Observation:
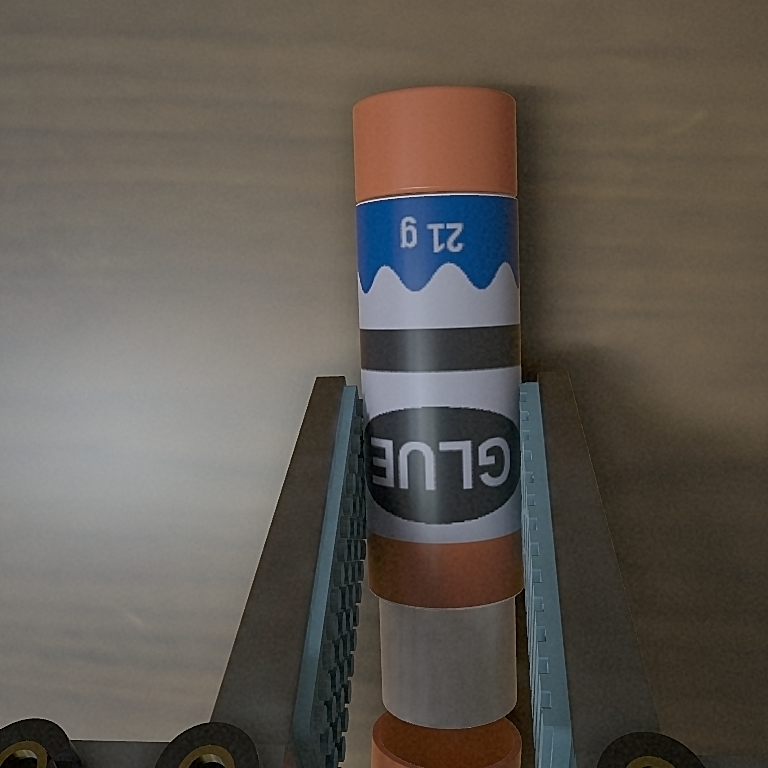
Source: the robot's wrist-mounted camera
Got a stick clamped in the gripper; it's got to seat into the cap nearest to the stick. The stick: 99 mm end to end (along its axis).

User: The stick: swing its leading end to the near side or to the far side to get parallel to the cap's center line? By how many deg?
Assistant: Far side, 1.0°
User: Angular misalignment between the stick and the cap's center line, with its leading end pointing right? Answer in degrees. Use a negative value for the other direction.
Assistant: 3.5
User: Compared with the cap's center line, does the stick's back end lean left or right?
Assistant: Left
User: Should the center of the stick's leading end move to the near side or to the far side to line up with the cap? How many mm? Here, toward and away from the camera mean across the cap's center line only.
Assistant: Far side, 2.5 mm
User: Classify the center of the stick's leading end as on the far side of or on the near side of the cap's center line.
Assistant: Near side
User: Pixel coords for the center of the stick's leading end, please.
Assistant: (449, 697)
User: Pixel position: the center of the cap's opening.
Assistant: (446, 733)
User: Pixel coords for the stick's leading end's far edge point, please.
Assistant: (450, 669)
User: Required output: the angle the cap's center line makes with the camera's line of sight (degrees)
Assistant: 61.9°
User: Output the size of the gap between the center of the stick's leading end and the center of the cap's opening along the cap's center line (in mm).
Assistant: 8.0 mm
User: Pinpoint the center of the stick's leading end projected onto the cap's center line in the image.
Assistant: (448, 690)
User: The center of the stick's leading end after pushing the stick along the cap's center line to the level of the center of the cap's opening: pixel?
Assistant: (447, 741)
